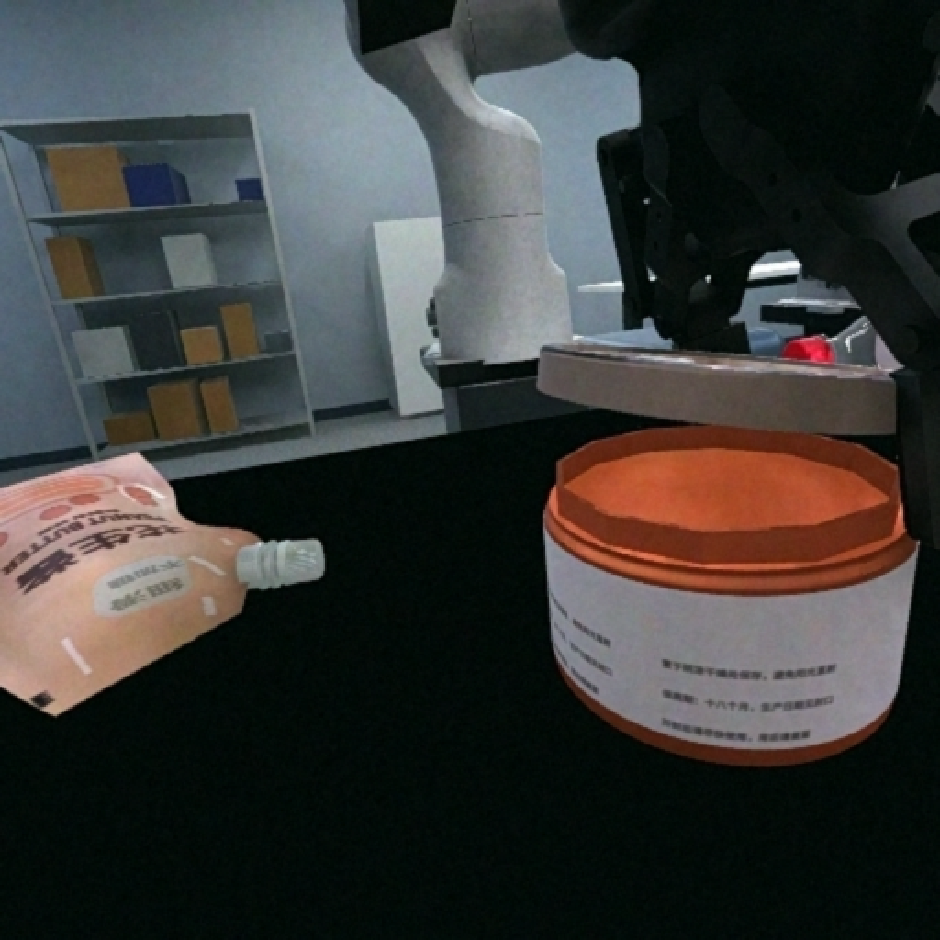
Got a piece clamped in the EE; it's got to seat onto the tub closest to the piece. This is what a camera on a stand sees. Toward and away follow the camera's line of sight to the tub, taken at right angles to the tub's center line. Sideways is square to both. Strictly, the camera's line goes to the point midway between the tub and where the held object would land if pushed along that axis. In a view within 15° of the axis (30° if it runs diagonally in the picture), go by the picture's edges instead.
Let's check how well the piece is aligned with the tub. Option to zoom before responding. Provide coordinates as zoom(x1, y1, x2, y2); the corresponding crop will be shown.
zoom(370, 130, 940, 700)
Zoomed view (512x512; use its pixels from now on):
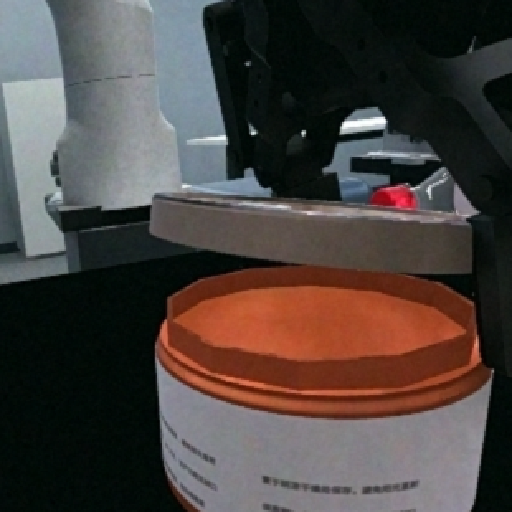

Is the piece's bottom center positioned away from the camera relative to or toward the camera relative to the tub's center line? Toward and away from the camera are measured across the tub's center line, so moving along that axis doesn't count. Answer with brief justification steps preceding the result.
Bottom at (302, 243), tub at (307, 301)
Gap along the axis ≈ 14.8 mm
Pushed straight on, it lands at (301, 293)
Its miss has a component of 8.0 px away from the camera
Scale that way ≈ 1.11 px/mm
Offset = 8.0 / 1.11 = 7.2 mm
Answer: away

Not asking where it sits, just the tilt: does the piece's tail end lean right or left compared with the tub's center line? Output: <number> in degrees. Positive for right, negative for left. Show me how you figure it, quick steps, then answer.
Bottom at (302, 243)
10 mm back along its center line: (308, 207)
If it were straight, that would be at (303, 207)
The difference has a component of 5.3 px right
At about 3.95 px/mm, that's 5.3 / 3.95 = 1.3 mm
Its tail end leans asin(1.3 / 10) = 7° that way, so its bottom points left
Answer: +7

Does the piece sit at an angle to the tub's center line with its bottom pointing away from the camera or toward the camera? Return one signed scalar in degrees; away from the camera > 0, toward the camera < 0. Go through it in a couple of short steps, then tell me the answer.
If it were straight, the piece would be seen about 77° from end-on
It's seen about 84° from end-on
Its tail end leans 84 - 77 = 7° away from the camera, so its bottom points toward the camera
Answer: -7

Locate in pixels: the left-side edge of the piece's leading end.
(154, 227)

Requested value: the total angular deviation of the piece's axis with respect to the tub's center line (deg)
10°
